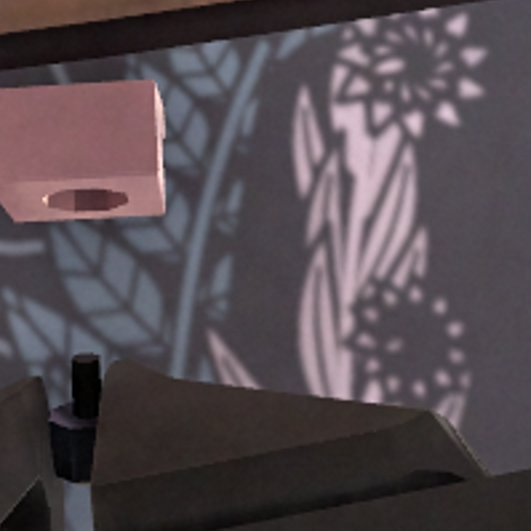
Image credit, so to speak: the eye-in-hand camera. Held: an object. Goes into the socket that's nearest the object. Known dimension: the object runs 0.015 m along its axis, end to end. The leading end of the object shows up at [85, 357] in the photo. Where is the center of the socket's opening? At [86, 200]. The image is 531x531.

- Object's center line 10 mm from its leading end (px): [88, 437]
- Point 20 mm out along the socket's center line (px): [88, 363]
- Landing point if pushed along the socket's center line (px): [83, 216]
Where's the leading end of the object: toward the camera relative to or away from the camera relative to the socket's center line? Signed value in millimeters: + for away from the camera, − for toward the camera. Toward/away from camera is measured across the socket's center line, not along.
8
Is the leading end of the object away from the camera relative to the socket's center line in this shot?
Yes
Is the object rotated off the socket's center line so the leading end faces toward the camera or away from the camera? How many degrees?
23 degrees toward
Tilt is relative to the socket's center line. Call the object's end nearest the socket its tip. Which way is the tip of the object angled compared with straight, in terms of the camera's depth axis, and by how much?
Toward the camera, 23°
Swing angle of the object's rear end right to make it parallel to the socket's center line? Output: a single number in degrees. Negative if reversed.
-1
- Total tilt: 23 degrees
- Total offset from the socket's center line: 8 mm
